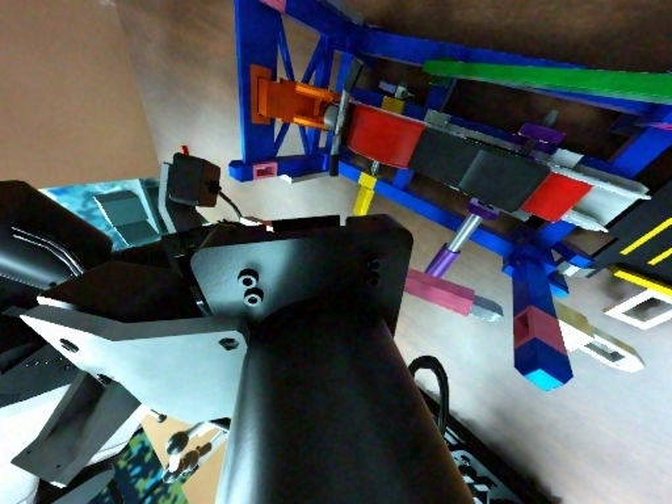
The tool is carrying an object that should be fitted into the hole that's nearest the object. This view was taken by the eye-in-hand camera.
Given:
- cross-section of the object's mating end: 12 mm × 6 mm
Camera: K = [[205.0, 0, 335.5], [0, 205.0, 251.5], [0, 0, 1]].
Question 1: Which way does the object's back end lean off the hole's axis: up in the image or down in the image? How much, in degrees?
down, 14°
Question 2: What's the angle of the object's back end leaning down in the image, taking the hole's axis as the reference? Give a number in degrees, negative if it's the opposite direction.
14
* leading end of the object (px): (501, 314)
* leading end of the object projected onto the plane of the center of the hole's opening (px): (520, 325)
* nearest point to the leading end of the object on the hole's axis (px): (504, 315)
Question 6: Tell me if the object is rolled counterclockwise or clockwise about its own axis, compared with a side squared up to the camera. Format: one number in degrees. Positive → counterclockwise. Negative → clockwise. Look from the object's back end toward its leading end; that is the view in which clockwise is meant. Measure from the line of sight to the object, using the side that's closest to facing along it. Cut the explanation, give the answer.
-26
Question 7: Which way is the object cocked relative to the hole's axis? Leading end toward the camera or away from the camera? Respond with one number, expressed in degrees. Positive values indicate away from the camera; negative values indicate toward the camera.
-6
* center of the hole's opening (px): (522, 326)
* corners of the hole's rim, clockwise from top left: (517, 319), (527, 312), (529, 334), (517, 342)
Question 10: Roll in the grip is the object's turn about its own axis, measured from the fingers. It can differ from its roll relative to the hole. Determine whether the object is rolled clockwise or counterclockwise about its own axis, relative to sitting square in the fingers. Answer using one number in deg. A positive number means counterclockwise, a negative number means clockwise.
10
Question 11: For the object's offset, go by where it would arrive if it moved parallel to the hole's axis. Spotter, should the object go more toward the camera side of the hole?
Yes
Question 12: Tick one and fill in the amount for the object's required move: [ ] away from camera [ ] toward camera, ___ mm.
Toward camera, 2.6 mm
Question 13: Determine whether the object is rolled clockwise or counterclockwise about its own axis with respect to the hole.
counterclockwise
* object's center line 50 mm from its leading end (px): (403, 278)
